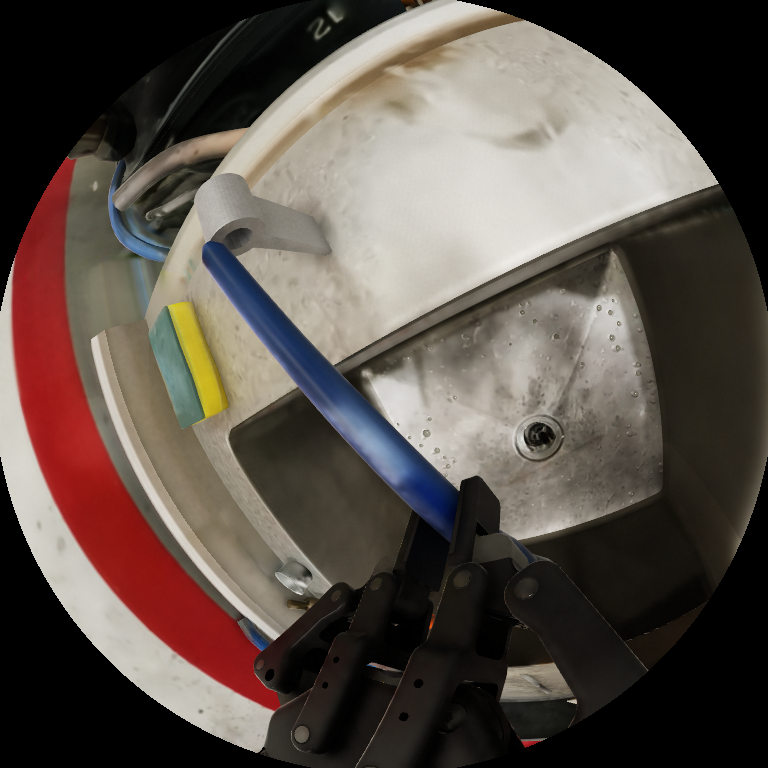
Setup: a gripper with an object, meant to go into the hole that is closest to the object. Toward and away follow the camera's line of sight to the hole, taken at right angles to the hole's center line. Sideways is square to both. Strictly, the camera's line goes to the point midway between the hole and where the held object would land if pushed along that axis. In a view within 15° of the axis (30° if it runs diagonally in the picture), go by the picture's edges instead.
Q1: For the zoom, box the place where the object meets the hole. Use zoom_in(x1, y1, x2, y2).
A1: zoom_in(120, 210, 290, 380)
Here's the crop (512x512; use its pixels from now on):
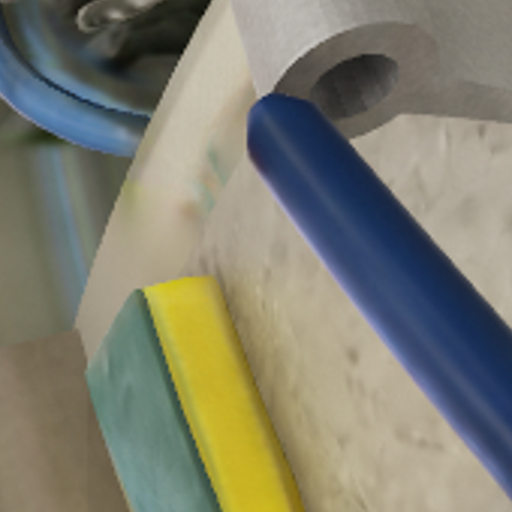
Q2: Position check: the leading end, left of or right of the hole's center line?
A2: Left
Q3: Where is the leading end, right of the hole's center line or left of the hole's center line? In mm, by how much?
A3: Left, 11 mm
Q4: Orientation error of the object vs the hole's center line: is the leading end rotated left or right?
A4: Left
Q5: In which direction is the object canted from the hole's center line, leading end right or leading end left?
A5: Left
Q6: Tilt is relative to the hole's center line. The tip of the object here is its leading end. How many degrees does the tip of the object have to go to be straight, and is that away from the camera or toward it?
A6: 2°, away from the camera
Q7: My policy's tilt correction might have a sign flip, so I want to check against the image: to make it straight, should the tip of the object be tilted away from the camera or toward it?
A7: The tip should be tilted away from the camera.
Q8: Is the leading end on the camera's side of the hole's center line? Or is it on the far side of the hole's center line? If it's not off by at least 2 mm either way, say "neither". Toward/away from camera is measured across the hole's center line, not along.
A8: Camera's side
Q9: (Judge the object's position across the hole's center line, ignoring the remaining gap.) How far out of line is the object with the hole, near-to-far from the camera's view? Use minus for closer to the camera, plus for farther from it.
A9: -7 mm
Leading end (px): [265, 109]
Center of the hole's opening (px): [354, 87]
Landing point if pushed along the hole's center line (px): [260, 95]
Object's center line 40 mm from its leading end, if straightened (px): [382, 408]
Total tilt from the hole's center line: 14°
